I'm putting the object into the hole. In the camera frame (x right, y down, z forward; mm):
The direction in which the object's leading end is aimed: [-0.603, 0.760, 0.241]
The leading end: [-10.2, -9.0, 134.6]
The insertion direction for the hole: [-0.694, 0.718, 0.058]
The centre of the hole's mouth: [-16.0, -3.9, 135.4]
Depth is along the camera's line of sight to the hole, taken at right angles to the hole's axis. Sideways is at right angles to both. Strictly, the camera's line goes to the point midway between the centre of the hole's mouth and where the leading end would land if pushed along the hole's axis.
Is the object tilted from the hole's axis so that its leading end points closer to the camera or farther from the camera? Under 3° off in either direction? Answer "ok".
Farther

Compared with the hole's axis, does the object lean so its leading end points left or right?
Right

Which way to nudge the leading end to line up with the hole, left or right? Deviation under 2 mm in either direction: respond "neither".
neither

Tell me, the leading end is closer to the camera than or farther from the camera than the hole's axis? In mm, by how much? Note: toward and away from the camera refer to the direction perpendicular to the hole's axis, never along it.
Closer, 0.4 mm
